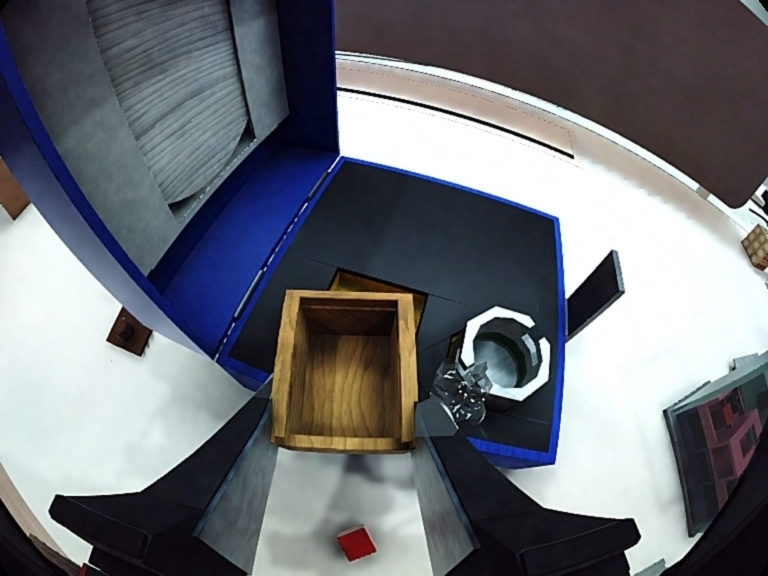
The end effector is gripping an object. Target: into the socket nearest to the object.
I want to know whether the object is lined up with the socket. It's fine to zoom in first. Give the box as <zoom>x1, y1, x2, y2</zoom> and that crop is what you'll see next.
<zoom>120, 176, 520, 576</zoom>
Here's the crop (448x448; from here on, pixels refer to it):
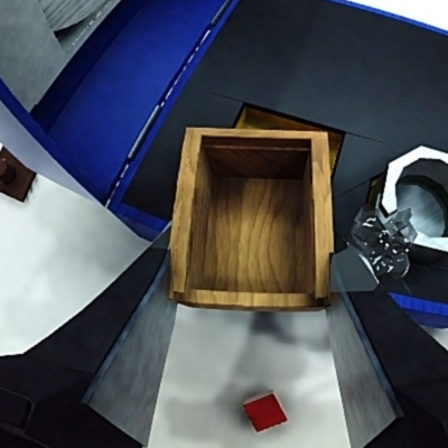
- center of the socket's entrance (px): [274, 170]
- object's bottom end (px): [255, 239]
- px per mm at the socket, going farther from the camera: 2.1
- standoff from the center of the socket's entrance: 8 mm
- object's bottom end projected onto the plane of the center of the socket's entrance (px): [256, 244]
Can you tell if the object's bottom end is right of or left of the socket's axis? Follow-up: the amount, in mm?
8 mm left
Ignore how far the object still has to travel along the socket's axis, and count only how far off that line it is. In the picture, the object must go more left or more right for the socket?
More right
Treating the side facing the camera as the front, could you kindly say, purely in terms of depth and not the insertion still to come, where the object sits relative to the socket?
In front of it
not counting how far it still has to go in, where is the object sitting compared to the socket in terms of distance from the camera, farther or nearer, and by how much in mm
nearer, 32 mm
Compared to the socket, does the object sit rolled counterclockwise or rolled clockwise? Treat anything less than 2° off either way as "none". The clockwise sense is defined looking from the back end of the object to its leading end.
counterclockwise
